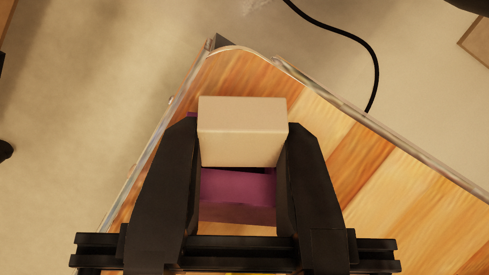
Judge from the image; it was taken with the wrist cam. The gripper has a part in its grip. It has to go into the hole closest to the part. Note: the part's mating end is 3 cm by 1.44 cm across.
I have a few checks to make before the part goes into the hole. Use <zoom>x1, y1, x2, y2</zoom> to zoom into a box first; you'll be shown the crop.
<zoom>180, 80, 320, 220</zoom>
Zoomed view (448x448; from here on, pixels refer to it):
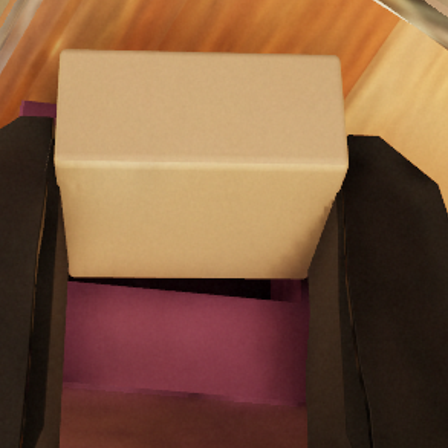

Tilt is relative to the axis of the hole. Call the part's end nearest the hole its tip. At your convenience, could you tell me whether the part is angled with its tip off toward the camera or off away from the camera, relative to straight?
Away

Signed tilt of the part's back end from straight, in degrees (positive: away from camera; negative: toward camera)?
-8°
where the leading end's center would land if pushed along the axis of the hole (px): (185, 239)
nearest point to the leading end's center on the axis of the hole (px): (187, 230)
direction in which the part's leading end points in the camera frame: [-0.06, 0.45, 0.89]
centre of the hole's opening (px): (184, 240)

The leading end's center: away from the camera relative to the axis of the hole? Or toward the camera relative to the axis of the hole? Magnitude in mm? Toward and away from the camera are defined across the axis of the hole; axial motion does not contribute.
away, 0.2 mm

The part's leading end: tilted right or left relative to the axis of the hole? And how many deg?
right, 4°
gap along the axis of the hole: 2.7 mm

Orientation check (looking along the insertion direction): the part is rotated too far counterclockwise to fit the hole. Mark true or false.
True

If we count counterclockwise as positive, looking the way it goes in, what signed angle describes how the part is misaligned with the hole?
3°
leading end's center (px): (188, 229)
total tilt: 9°
